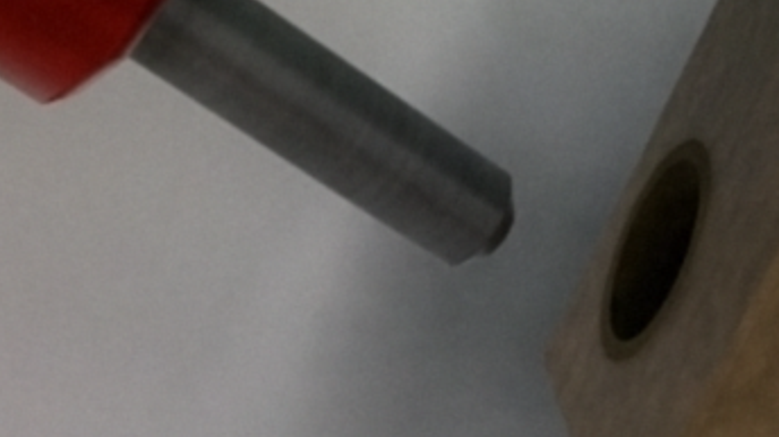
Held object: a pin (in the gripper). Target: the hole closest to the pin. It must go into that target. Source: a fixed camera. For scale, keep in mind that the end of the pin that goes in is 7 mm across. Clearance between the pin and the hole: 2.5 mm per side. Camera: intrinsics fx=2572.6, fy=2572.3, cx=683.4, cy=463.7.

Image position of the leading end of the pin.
(495, 231)
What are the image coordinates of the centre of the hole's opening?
(653, 250)
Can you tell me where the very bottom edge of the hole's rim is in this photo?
(619, 340)
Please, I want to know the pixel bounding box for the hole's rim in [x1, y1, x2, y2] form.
[610, 159, 699, 341]
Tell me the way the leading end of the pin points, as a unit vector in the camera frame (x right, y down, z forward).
[0.72, 0.46, 0.51]
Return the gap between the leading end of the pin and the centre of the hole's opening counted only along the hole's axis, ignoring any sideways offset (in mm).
8.8 mm
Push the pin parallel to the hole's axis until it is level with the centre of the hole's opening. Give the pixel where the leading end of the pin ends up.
(620, 278)
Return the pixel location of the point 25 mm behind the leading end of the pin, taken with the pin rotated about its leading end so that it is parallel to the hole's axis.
(111, 85)
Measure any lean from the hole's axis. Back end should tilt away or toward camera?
away
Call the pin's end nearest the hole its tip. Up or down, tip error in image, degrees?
Down 12°
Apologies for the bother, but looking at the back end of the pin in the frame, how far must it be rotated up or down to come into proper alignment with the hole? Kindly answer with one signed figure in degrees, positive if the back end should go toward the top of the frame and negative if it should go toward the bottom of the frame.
-12°
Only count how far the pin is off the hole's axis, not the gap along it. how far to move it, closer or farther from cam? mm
closer, 4.1 mm
